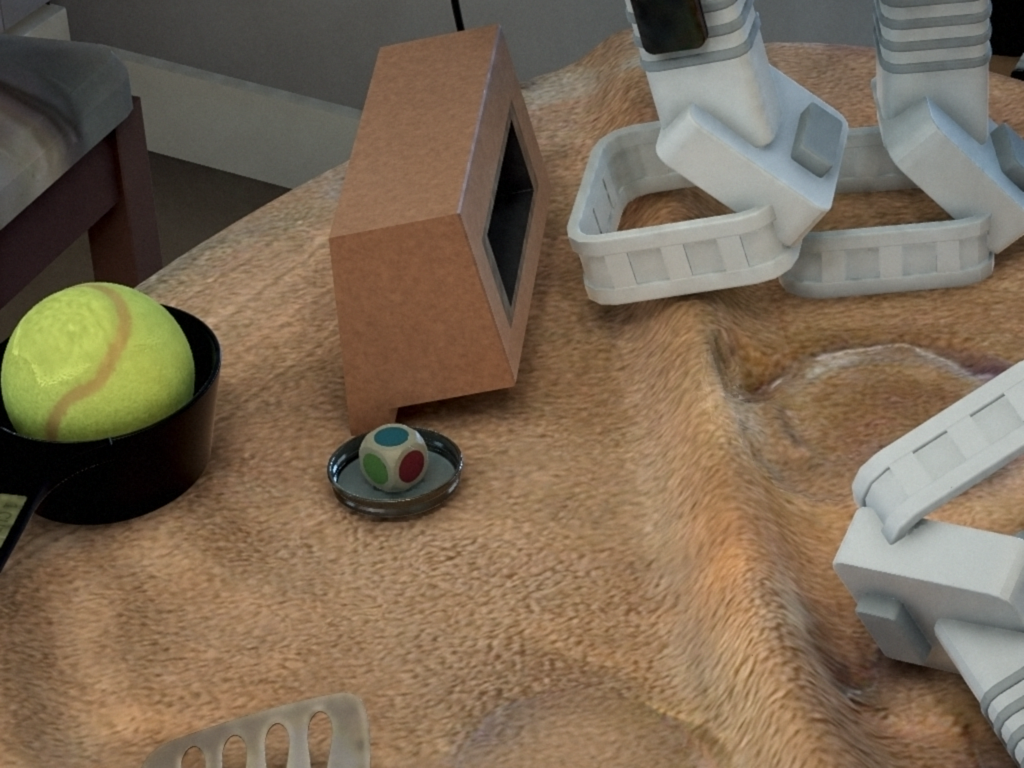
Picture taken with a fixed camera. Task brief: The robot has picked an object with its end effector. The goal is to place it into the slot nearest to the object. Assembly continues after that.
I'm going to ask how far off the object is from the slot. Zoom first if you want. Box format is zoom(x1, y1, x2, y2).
zoom(380, 0, 930, 550)
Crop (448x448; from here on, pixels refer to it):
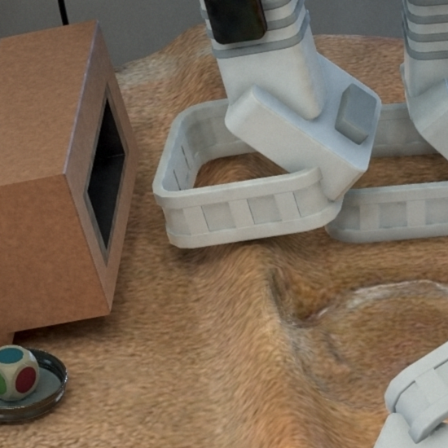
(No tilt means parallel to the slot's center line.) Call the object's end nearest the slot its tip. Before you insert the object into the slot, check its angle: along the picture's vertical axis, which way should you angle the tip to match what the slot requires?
Down
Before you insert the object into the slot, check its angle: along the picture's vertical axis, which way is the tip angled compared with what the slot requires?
Up
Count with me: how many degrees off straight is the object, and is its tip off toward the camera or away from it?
4.9 degrees, away from the camera.
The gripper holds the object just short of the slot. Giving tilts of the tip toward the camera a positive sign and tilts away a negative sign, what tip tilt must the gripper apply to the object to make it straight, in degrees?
+4.9°
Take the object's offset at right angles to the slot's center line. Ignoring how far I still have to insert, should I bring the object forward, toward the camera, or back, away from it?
I should bring it forward.
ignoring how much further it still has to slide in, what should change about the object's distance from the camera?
make it closer
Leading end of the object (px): [170, 178]
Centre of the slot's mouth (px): [106, 172]
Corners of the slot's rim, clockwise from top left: [106, 96], [125, 154], [106, 251], [87, 191]
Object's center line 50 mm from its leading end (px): [281, 160]
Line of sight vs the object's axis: 73.1°
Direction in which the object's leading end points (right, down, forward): [-0.94, 0.14, 0.31]
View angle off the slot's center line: 77.0°
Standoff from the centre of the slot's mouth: 18.5 mm
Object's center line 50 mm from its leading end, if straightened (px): [283, 157]
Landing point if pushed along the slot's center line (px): [129, 186]
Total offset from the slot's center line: 38.0 mm
